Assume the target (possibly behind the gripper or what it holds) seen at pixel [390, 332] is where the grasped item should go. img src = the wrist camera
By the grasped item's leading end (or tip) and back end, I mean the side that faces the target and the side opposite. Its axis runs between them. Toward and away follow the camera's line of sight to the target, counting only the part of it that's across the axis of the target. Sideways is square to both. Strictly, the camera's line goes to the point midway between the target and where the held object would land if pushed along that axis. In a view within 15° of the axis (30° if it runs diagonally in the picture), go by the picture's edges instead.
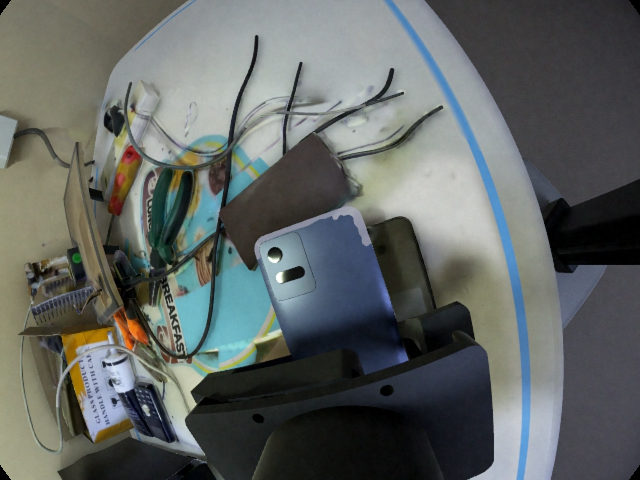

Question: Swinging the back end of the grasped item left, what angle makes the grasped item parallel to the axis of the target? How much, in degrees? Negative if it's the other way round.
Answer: 12
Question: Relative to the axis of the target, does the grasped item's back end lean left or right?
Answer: right
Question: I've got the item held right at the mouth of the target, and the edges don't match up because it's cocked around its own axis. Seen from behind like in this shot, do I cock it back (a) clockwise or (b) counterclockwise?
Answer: a
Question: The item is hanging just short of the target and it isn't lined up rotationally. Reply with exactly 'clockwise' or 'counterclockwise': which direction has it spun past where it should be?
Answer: counterclockwise
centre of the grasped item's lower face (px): (344, 343)
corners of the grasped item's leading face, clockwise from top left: (253, 245), (358, 207), (424, 418), (329, 443)
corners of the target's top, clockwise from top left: (313, 243), (408, 211), (459, 410), (366, 429)
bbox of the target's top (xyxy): [313, 211, 459, 429]
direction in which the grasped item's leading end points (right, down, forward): [0.12, 0.04, 0.99]
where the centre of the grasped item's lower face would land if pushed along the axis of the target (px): (356, 328)
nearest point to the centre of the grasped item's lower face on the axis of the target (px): (386, 348)
